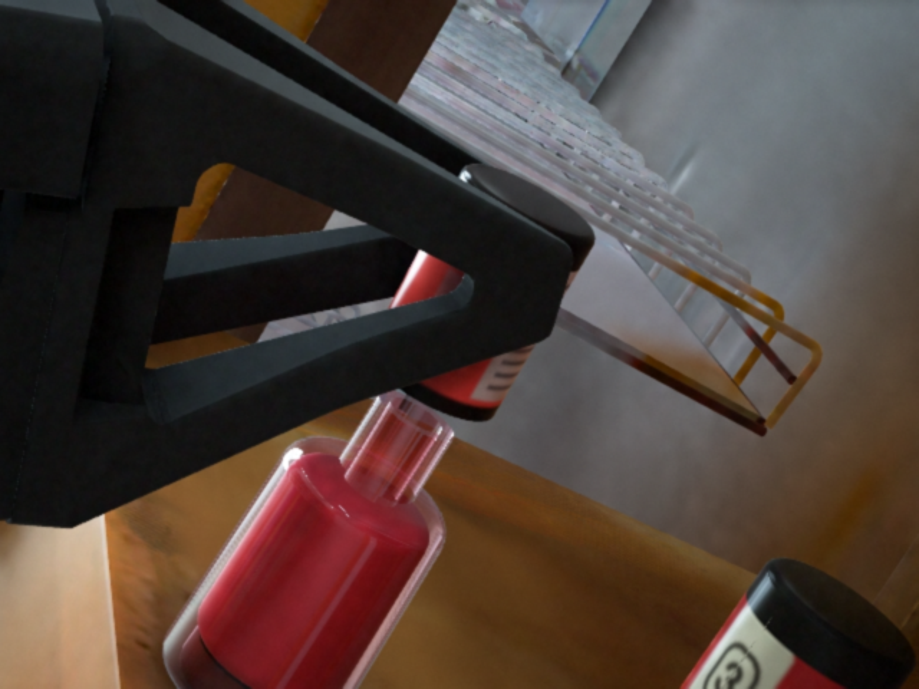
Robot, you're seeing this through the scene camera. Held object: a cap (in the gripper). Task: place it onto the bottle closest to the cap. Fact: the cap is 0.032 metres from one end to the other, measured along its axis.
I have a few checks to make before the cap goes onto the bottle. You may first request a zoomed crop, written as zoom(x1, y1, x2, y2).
zoom(300, 110, 690, 500)
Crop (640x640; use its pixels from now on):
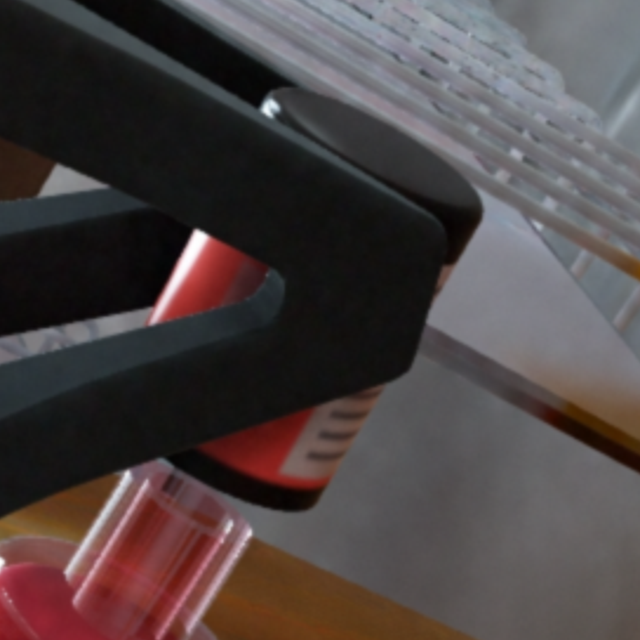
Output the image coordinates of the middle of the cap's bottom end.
x=214, y=444
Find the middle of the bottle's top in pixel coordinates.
x=190, y=500
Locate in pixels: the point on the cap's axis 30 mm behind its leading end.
x=370, y=164
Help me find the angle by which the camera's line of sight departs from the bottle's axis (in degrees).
72.6 deg
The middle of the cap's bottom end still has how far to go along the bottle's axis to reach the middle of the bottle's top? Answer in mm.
4 mm
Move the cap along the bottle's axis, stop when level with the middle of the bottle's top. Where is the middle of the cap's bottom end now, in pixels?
x=194, y=477
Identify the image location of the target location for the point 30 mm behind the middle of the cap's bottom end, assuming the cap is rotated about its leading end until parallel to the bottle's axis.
x=385, y=169
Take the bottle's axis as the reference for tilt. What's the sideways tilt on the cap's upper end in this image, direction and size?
Left, 2.7°
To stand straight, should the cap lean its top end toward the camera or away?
away
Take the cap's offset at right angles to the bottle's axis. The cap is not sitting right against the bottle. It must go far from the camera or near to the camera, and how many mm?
Near to the camera, by 7 mm.
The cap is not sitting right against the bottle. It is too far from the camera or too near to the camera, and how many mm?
Too far from the camera, by 7 mm.
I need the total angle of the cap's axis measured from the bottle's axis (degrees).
3.8 deg
